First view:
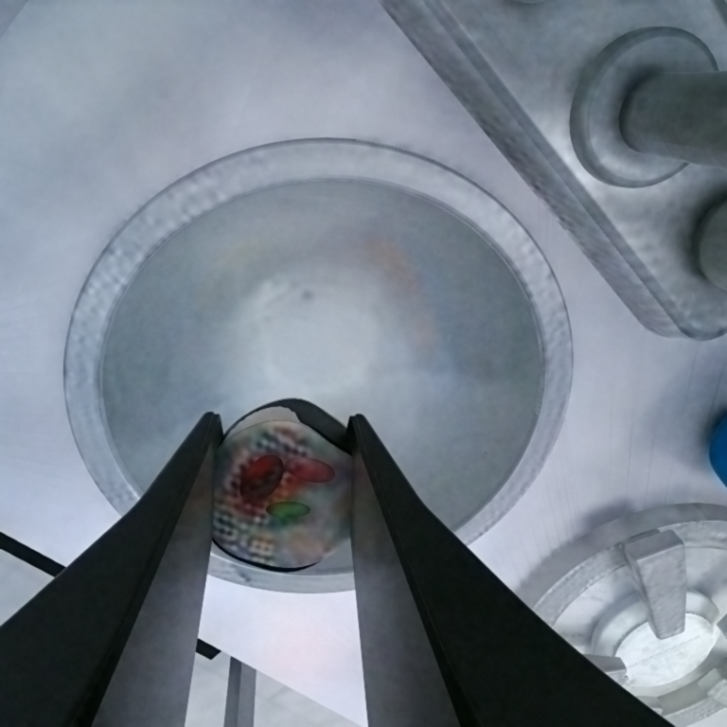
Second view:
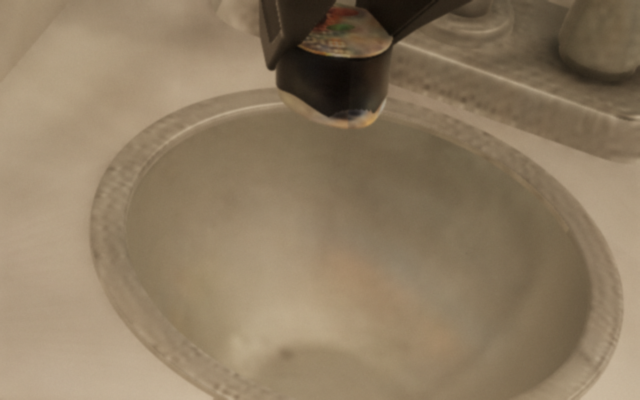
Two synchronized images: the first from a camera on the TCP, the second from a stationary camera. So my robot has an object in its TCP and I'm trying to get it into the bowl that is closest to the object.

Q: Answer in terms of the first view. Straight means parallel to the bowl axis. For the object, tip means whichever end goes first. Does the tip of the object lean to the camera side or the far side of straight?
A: It leans to the far side, by 7°.
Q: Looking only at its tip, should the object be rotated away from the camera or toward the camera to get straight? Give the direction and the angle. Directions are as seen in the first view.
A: Toward the camera, 7°
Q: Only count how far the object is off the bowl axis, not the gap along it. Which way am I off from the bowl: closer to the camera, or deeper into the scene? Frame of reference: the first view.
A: Closer to the camera.
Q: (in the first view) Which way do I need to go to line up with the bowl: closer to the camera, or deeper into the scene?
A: Deeper into the scene.
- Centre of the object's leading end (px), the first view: (290, 460)
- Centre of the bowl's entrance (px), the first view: (331, 408)
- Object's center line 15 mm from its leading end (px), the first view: (291, 493)
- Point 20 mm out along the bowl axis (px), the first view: (336, 442)
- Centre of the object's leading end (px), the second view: (333, 101)
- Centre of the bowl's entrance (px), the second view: (360, 247)
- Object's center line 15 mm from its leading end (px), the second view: (340, 55)
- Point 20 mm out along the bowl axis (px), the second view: (374, 195)
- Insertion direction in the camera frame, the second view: [-0.18, 0.77, 0.62]
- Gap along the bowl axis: 0.0470 m
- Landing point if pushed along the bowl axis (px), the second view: (304, 226)
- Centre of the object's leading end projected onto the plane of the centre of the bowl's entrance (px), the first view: (289, 373)
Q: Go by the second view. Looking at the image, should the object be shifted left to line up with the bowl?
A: No
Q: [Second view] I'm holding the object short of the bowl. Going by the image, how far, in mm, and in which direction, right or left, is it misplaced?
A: 17.8 mm, left
